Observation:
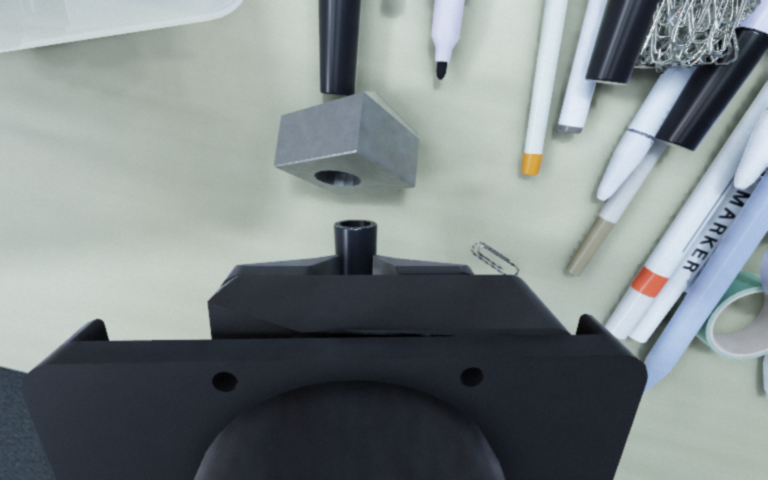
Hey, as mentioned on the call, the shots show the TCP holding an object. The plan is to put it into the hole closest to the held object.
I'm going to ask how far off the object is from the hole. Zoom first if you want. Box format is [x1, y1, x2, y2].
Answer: [310, 140, 480, 310]
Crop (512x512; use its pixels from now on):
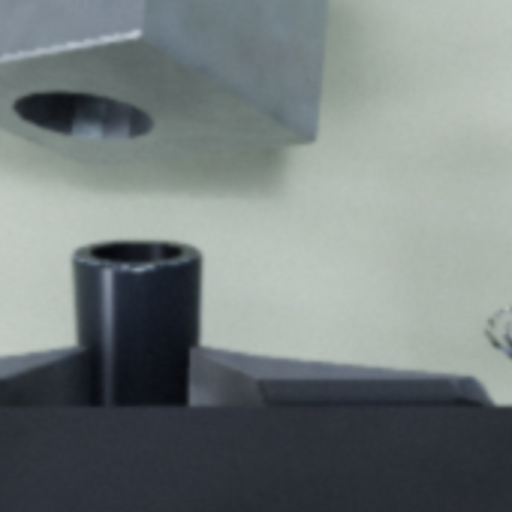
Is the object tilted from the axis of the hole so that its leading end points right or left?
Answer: Left
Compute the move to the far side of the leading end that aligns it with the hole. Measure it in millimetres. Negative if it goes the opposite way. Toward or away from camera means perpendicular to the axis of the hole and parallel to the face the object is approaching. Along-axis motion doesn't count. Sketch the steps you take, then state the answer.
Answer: Leading end at (136, 252), hole at (84, 116)
Gap along the axis ≈ 17.0 mm
Pushed straight in, it lands at (149, 134)
Its miss has a component of 8.9 px to the far side
Scale that way ≈ 2.2 px/mm
Offset = 8.9 / 2.2 = 4.0 mm
Final answer: -4.0
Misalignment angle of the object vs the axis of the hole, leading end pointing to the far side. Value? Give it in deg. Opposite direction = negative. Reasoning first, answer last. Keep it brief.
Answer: If it were straight, the object would be seen about 79° from end-on
It's seen about 102° from end-on
Its back end leans 102 - 79 = 23° to the far side, so its leading end points to the near side
Final answer: -23
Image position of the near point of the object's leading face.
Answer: (141, 266)
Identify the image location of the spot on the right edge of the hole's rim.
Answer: (155, 126)
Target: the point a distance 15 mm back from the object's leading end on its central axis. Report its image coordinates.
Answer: (138, 355)
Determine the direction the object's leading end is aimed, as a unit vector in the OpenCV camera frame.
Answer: [0.00, -0.97, -0.25]
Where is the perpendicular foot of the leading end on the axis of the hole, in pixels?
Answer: (69, 237)
